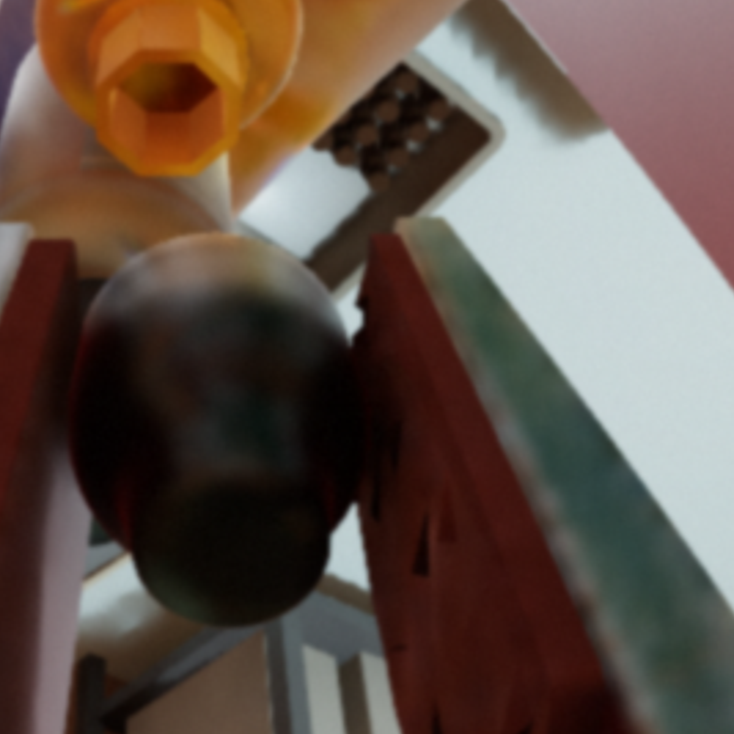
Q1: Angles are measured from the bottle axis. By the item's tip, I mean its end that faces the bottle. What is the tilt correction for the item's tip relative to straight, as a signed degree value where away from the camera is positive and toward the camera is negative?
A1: -17.5°

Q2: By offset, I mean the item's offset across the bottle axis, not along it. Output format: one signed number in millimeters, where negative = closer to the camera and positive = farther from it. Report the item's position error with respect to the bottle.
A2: 1

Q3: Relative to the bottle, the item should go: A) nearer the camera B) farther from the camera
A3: A

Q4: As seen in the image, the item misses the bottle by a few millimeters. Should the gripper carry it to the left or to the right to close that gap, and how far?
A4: To the left, 3 mm

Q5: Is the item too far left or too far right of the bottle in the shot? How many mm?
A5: Right, 3 mm

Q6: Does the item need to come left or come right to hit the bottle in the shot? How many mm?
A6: Left, 3 mm
